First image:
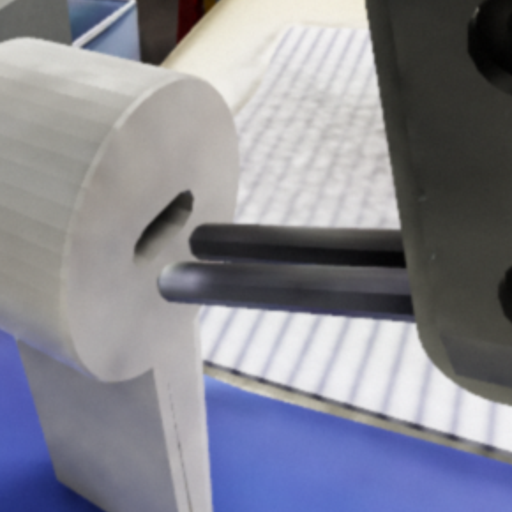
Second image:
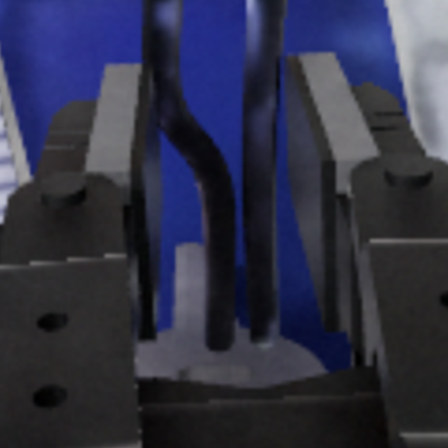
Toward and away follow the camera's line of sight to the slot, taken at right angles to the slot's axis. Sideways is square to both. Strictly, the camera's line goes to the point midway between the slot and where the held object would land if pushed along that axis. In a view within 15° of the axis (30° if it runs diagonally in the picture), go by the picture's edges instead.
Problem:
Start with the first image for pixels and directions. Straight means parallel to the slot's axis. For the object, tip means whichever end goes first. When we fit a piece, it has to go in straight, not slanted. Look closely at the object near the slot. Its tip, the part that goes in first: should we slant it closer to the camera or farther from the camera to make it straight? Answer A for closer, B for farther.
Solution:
A
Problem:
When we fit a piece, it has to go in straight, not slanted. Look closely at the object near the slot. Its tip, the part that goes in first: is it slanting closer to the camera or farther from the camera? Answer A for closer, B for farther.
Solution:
B
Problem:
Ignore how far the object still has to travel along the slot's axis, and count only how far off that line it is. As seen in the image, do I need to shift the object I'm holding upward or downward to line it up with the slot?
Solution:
upward
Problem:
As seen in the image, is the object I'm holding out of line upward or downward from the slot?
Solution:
downward
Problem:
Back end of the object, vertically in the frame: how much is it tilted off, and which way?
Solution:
13.6°, up
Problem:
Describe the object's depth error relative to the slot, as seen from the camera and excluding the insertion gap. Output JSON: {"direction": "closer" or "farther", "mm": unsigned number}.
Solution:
{"direction": "closer", "mm": 3.2}
